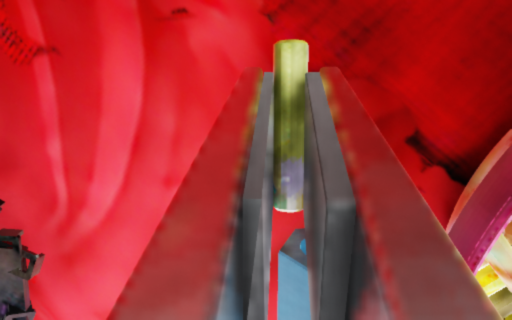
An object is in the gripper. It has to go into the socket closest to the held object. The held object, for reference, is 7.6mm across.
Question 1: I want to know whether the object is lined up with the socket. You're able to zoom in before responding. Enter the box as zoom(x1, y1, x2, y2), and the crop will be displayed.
zoom(110, 40, 390, 320)
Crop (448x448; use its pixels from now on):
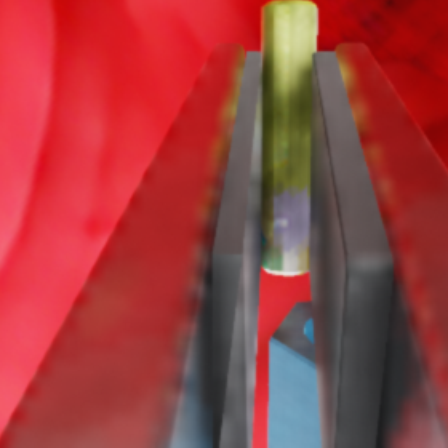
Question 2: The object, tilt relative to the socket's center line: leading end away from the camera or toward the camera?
Toward
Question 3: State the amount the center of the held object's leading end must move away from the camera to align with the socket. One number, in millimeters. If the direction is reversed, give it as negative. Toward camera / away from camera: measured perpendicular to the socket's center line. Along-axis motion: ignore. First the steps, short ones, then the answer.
Leading end at x=286, y=270, socket at x=352, y=331
Gap along the axis ≈ 5.5 mm
Pushed straight in, it lands at x=286, y=305
Its miss has a component of 21.8 px away from the camera
Scale that way ≈ 3.37 px/mm
Offset = 21.8 / 3.37 = 6.5 mm
Final answer: -6.5
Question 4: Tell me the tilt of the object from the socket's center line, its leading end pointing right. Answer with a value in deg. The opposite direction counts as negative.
+1
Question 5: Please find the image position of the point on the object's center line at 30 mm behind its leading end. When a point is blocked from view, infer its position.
x=289, y=55
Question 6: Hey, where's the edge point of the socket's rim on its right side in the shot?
x=402, y=335
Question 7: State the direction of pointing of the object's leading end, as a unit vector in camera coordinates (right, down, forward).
[0.00, 0.99, 0.13]
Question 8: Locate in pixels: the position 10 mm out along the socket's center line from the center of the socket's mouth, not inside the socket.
x=356, y=262
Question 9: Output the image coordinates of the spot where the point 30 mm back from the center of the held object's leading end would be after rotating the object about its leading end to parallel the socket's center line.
x=292, y=55
